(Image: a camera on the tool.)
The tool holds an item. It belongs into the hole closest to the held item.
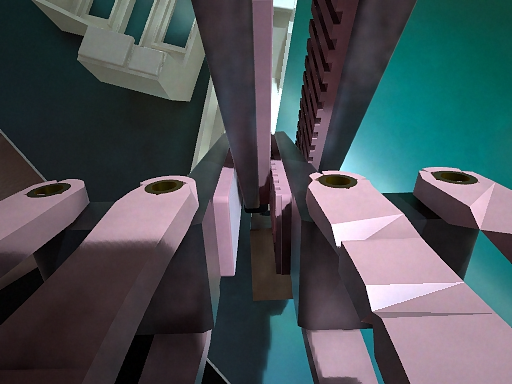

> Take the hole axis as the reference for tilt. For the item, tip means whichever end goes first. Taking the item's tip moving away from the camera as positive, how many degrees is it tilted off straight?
7°
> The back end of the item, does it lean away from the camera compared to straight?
No
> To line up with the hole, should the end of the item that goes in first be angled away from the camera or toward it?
toward
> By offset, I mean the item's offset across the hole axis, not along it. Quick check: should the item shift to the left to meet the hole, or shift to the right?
It should shift to the right.
